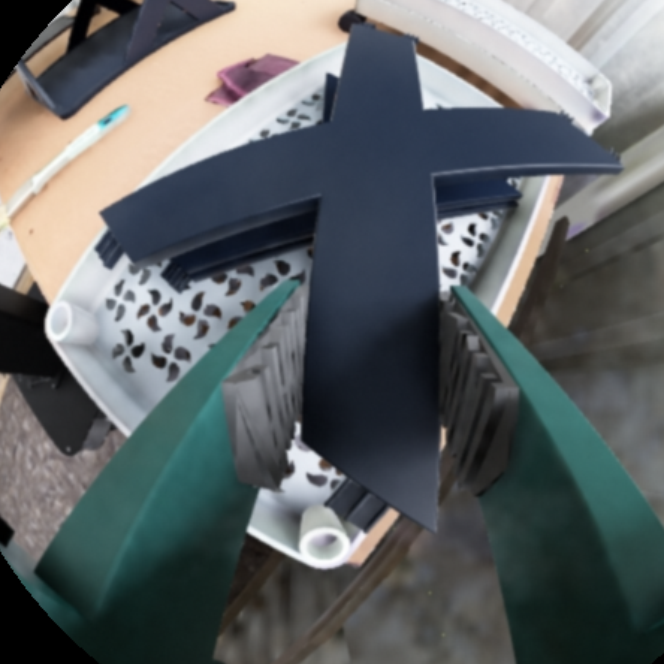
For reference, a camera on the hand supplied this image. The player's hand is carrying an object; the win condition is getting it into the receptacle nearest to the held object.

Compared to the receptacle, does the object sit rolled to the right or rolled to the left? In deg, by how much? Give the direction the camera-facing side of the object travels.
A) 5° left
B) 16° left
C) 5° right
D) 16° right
A

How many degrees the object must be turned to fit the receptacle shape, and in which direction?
5° counterclockwise

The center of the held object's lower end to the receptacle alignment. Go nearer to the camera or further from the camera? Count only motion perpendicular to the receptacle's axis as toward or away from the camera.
Further

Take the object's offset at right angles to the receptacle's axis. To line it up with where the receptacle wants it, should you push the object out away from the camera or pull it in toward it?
Push out

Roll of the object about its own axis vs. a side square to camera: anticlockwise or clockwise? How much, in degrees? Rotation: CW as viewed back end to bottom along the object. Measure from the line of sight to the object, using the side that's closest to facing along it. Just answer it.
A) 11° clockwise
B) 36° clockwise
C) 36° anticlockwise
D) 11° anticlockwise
B

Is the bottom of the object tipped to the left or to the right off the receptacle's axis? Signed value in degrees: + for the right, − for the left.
11

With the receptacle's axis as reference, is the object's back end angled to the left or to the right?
Left
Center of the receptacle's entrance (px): (351, 183)
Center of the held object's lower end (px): (376, 159)
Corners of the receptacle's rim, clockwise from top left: (44, 324), (370, 35), (555, 150), (331, 568)
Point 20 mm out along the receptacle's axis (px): (359, 153)
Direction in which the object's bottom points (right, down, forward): [-0.03, 0.23, 0.97]
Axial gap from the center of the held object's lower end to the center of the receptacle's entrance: 36 mm
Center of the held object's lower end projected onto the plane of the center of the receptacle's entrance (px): (358, 214)
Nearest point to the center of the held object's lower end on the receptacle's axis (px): (367, 125)
